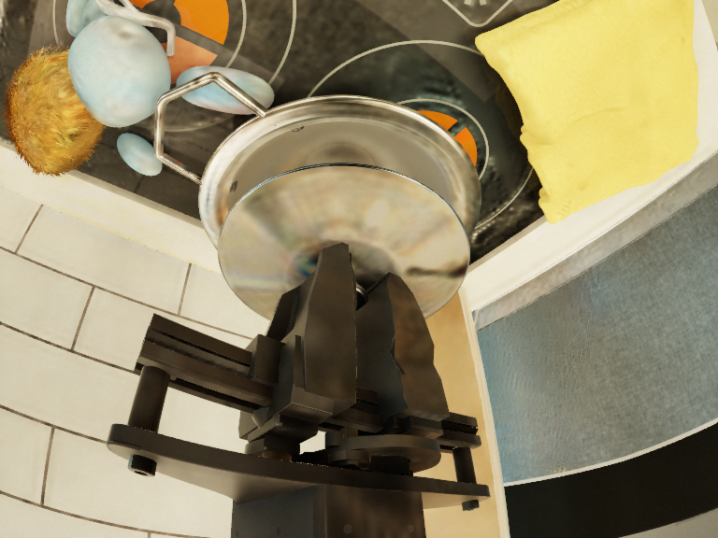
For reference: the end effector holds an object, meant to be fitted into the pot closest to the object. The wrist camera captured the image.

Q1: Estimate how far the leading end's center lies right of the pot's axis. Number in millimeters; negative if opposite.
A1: 0.6
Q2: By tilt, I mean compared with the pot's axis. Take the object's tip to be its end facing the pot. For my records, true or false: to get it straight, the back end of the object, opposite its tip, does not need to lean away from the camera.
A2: False
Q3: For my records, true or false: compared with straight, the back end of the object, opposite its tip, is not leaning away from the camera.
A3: True
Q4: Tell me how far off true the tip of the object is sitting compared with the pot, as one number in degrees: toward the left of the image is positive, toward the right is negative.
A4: -2°
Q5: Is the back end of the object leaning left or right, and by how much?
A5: Left, 2°
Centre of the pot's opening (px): [340, 226]
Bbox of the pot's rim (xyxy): [218, 119, 461, 292]
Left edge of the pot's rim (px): [221, 230]
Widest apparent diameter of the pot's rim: 243 px
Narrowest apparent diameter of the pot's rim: 173 px
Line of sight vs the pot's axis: 47 deg
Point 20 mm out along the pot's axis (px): [341, 271]
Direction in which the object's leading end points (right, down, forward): [-0.01, -0.75, 0.66]
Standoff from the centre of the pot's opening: 20.1 mm
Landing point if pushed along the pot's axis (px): [342, 226]
